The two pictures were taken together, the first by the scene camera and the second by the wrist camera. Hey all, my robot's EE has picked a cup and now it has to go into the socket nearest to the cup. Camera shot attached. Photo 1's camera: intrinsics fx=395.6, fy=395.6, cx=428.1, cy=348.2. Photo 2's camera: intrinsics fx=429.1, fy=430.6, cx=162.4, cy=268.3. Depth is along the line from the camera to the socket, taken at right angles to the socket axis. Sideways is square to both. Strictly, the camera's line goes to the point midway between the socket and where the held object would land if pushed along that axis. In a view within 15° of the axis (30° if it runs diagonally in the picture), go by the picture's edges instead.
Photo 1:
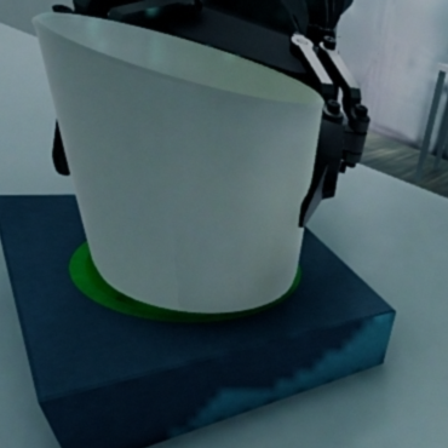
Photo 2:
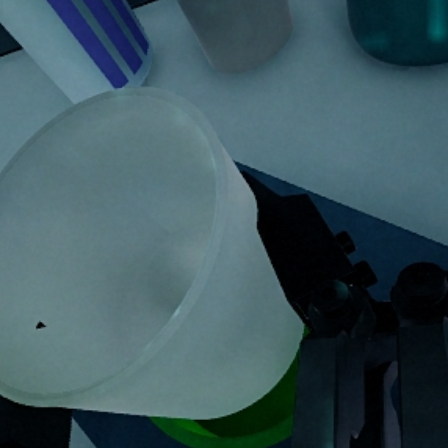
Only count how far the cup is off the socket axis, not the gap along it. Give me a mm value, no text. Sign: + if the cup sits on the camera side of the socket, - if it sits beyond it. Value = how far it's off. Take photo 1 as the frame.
7

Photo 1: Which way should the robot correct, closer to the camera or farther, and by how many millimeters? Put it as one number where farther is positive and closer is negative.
+7 mm

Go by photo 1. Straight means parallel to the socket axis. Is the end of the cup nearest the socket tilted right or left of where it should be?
left

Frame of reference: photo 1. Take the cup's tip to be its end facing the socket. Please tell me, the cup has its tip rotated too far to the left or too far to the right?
Too far to the left.

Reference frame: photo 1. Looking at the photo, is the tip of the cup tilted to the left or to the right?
To the left.

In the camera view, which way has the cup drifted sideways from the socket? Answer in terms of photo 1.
To the right
